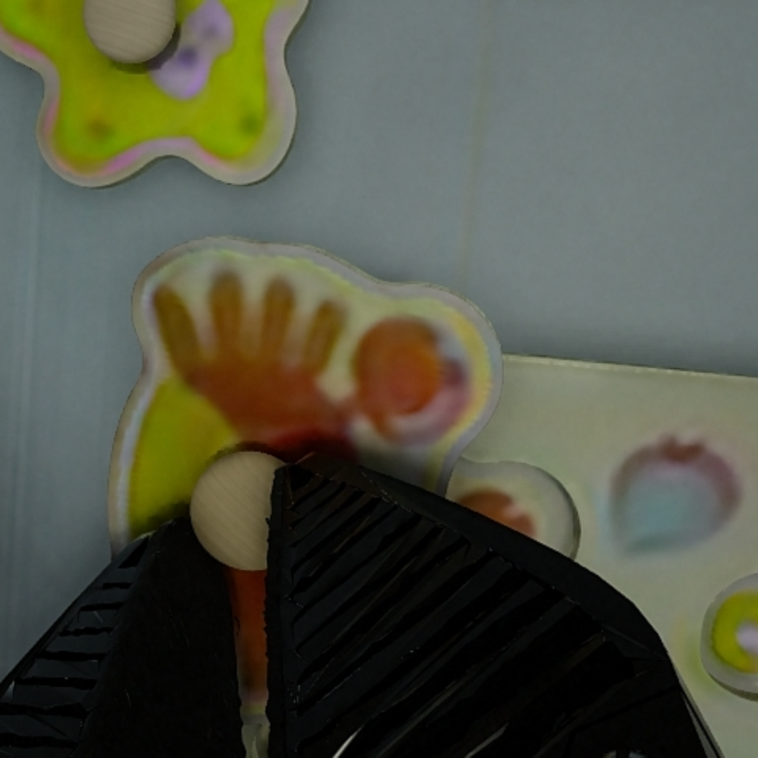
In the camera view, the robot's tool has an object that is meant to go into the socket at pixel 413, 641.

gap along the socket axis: 30 mm
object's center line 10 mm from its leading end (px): (271, 519)
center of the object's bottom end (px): (286, 492)
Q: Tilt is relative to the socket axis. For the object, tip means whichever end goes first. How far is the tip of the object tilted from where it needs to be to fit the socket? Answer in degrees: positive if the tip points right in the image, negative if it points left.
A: +3°
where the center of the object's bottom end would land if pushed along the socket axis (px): (310, 452)
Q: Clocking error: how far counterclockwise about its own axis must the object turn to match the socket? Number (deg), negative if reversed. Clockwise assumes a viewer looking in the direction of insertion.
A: 5
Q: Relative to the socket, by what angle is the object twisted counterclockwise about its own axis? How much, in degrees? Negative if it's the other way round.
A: -5
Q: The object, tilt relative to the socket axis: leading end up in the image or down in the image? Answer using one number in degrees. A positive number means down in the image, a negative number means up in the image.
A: -5
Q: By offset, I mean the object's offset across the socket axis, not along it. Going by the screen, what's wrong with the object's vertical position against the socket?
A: It's high
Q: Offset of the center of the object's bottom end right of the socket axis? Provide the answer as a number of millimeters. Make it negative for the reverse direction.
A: -16
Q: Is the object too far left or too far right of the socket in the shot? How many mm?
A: Left, 16 mm
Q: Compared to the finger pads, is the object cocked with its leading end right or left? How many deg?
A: 0 degrees
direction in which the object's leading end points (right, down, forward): [0.17, -0.18, 0.97]
